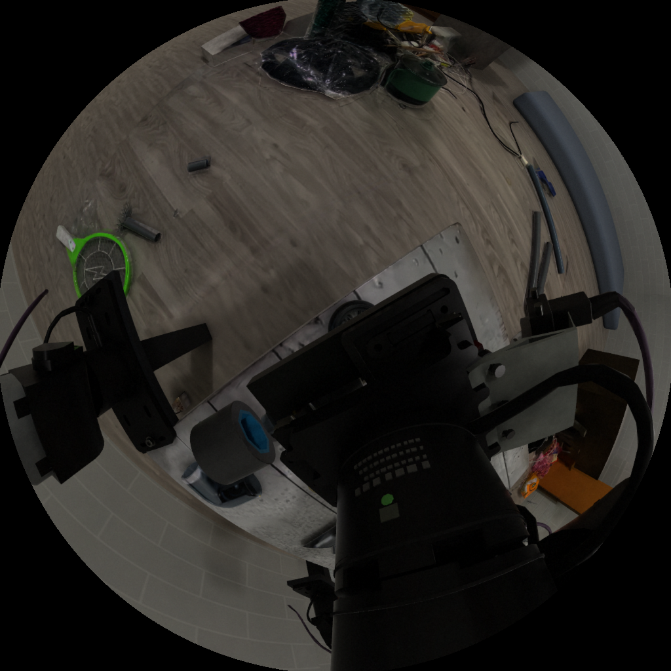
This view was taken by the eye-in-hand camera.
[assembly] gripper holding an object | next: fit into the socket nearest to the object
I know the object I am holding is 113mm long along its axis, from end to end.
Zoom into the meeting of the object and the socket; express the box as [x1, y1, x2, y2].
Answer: [210, 390, 310, 490]
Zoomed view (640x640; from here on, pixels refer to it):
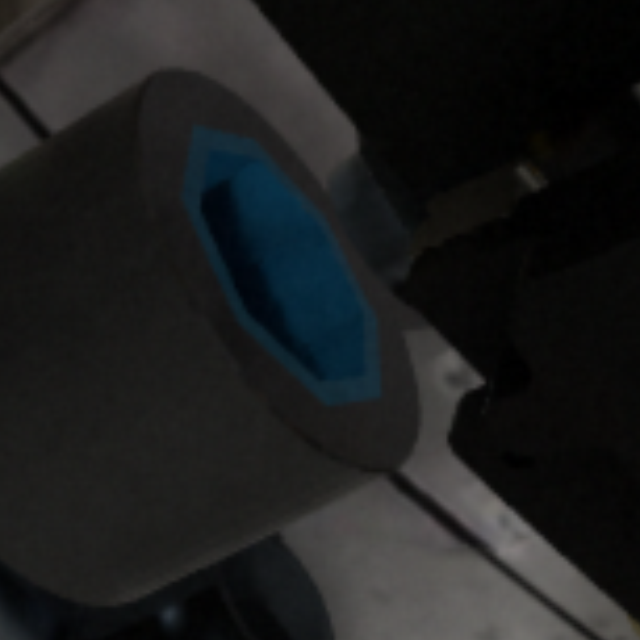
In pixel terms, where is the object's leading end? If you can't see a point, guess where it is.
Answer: (383, 241)
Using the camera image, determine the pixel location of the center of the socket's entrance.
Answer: (286, 264)
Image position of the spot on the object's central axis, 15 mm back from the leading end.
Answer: (482, 171)
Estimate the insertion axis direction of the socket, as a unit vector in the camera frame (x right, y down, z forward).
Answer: [-0.84, 0.53, -0.12]
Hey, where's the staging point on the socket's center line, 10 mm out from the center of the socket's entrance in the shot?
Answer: (352, 226)
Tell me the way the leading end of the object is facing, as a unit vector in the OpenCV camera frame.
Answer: [-0.79, 0.58, -0.17]
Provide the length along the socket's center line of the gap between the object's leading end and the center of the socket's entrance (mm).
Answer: 12.3 mm
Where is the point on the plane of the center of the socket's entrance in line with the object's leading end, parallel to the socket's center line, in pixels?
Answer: (302, 288)
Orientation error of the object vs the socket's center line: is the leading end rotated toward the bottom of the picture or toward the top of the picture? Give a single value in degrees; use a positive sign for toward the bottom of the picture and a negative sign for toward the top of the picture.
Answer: 4.6
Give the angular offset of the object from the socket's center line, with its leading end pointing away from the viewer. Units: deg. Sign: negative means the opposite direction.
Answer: -2.0
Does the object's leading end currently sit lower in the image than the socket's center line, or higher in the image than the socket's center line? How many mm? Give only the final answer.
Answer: lower, 3.4 mm
